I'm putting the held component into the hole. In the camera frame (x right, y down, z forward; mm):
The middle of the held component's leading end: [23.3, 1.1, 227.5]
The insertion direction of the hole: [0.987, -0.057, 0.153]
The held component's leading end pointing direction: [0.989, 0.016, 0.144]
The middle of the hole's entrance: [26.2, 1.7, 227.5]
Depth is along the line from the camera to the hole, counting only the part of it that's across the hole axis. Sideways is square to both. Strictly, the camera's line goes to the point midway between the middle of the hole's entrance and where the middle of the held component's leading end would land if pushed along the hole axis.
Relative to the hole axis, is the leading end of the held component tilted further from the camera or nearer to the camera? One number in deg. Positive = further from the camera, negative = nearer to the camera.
0
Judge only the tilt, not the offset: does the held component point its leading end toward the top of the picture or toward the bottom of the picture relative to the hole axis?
down
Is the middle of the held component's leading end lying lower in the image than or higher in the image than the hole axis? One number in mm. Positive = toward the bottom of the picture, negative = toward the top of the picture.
-0.8
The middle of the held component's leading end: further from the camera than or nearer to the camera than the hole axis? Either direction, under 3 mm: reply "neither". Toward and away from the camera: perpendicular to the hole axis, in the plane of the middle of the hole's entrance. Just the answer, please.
neither
